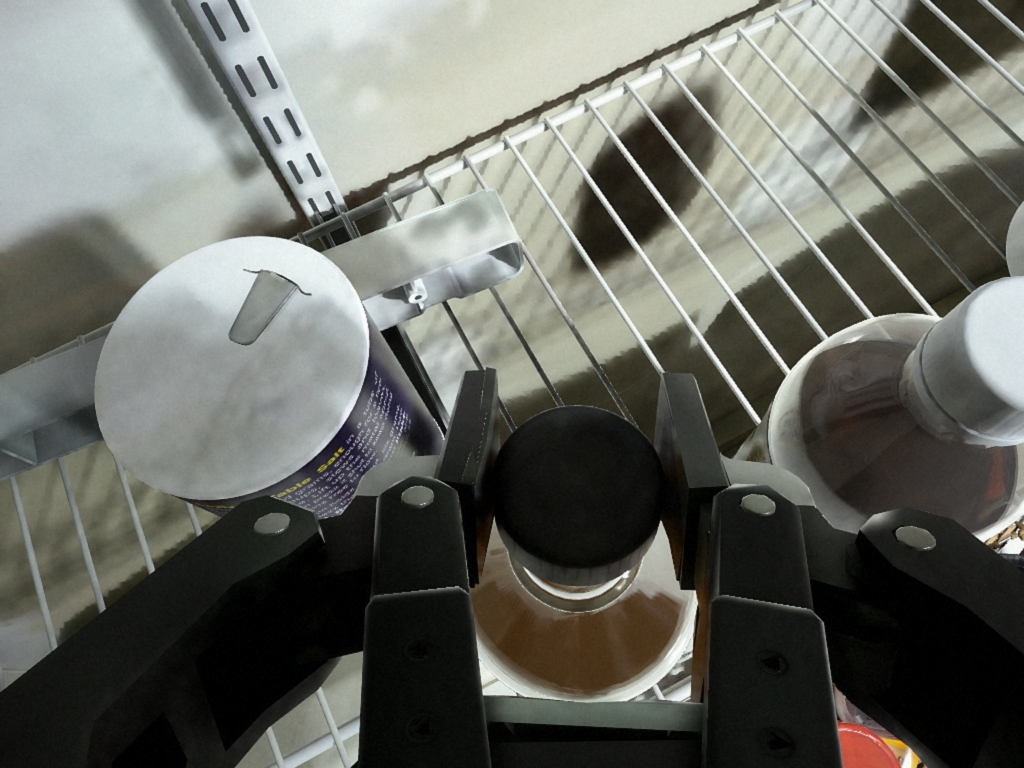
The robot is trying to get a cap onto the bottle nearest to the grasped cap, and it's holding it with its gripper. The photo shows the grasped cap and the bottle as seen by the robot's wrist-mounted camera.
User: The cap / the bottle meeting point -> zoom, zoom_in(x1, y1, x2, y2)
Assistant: zoom_in(470, 370, 720, 620)
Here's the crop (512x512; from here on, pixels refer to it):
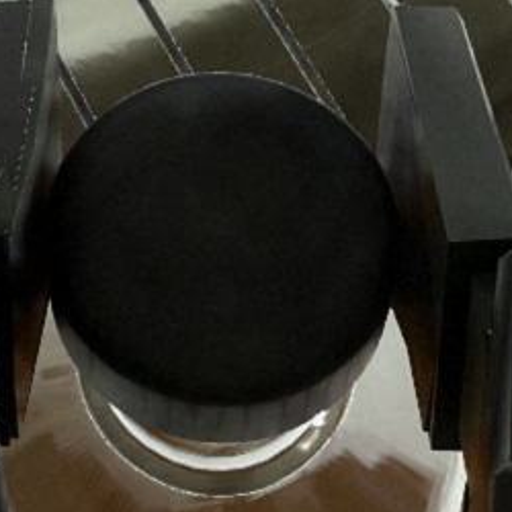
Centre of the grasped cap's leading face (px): (217, 274)
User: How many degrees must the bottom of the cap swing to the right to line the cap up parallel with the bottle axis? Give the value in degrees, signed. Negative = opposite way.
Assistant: 2
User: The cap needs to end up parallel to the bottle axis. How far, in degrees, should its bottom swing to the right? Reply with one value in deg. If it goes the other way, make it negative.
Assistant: 2
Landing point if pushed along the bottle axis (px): (217, 305)
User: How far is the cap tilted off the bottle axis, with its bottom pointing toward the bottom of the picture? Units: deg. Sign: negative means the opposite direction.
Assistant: 8
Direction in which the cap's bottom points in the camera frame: [0.05, 0.50, 0.87]
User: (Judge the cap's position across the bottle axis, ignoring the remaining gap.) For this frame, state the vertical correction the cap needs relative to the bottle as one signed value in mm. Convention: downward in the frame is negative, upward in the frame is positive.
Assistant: -2.1 mm
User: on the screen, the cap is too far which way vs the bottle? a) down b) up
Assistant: b
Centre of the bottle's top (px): (215, 327)
